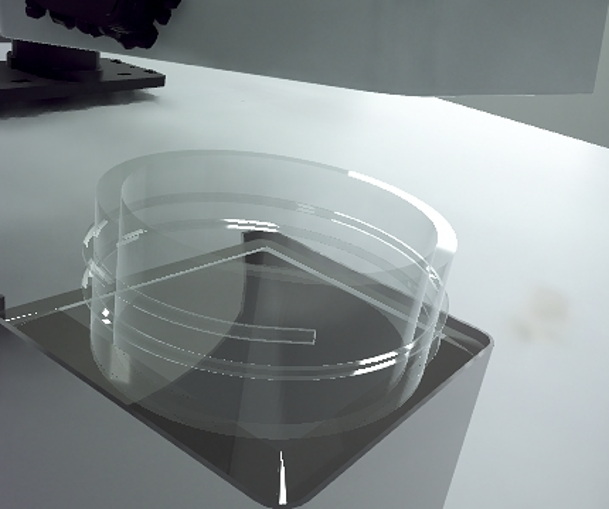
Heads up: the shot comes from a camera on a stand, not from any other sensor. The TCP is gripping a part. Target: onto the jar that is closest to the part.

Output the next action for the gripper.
Swing the part's upper end 7° right and 6° to the near side, pivoting on its leading end. Move the part 0.32 cm left. Then slide it straight on.
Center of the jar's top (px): (290, 204)
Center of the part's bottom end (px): (336, 68)
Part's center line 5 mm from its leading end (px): (338, 31)
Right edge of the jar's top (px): (455, 233)
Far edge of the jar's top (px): (300, 158)
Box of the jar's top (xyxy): [95, 149, 456, 285]
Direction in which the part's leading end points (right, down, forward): [-0.11, 0.95, 0.30]
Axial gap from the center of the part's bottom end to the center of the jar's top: 2.13 cm
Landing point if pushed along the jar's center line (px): (312, 210)
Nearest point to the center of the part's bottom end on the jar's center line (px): (313, 63)
